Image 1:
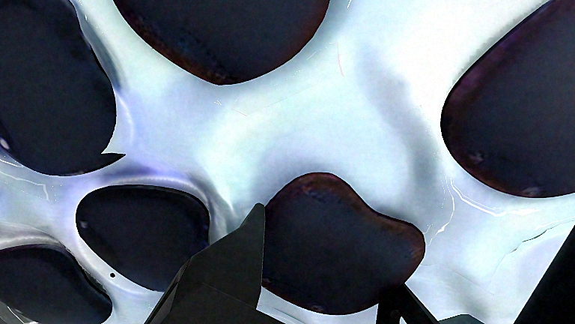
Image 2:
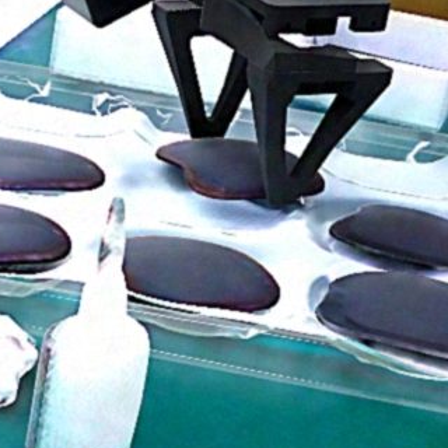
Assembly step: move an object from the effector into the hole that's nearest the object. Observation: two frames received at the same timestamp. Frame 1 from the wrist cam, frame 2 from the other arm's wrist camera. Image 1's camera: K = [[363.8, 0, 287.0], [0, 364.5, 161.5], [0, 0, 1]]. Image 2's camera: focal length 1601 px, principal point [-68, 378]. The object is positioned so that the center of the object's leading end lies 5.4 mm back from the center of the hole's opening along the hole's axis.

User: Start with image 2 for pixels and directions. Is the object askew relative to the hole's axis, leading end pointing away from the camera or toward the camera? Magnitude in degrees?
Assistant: away, 1.1 degrees
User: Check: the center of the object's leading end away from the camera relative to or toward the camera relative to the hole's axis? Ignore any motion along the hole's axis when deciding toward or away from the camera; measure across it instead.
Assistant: away
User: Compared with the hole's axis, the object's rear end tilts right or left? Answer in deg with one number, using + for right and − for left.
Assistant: -1.1
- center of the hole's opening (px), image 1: [331, 198]
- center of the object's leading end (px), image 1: [327, 249]
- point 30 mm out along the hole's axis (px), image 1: [330, 246]
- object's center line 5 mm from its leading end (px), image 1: [327, 257]
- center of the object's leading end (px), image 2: [238, 172]
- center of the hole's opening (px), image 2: [209, 193]
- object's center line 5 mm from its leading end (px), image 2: [240, 163]
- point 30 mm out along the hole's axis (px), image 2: [221, 136]
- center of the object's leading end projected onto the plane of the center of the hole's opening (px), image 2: [236, 182]
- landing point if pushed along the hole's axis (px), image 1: [328, 241]
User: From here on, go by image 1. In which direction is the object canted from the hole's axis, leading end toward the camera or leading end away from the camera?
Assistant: away
